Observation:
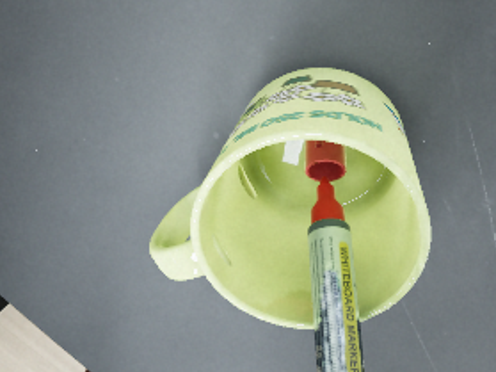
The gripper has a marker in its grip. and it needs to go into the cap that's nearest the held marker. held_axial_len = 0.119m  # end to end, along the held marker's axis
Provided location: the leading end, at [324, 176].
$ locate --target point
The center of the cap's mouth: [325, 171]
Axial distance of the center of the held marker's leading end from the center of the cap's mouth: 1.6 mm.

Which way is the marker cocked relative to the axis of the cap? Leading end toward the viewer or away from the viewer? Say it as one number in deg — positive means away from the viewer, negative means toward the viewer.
1

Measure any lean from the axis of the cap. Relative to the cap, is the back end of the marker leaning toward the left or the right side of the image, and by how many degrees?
Toward the right side, 3 degrees

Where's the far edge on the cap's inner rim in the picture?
[325, 180]

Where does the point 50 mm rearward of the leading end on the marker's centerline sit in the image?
[333, 279]

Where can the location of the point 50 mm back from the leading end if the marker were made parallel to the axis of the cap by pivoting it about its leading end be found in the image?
[326, 280]

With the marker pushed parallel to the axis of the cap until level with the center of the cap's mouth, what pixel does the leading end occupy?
[324, 173]
